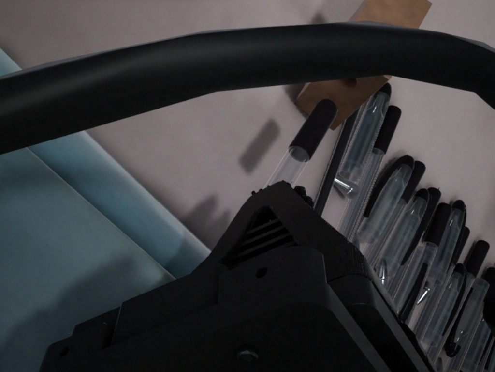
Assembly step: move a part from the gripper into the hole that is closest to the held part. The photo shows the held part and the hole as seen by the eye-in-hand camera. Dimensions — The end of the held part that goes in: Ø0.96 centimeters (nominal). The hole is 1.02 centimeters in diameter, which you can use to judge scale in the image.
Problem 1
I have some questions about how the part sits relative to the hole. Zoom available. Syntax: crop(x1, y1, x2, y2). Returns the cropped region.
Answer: crop(240, 70, 380, 210)
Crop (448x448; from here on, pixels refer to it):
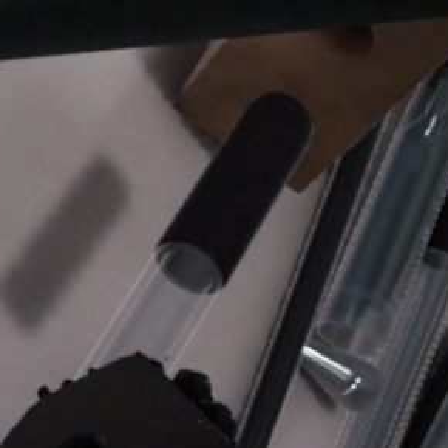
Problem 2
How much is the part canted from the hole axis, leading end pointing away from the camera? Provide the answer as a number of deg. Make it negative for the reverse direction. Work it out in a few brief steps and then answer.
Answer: Leading end at (283, 114)
30 mm back along its center line: (184, 276)
If it were straight, that would be at (176, 294)
The difference has a component of 17.0 px closer to the camera
At about 3.7 px/mm, that's 17.0 / 3.7 = 4.6 mm
Its tail end leans asin(4.6 / 30) = 9° that way, so its leading end points farther from the camera
Final answer: +9
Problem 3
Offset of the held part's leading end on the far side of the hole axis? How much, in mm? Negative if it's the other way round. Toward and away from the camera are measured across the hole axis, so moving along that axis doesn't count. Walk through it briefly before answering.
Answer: Leading end at (283, 114), hole at (338, 29)
Gap along the axis ≈ 15.9 mm
Pushed straight in, it lands at (336, 26)
Its miss has a component of 2.1 px closer to the camera
Scale that way ≈ 4.58 px/mm
Offset = 2.1 / 4.58 = 0.5 mm
Final answer: -0.5
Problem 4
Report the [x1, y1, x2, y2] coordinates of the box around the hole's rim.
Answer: [302, 0, 373, 56]
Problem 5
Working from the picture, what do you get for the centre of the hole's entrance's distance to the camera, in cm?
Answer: 24.5 cm
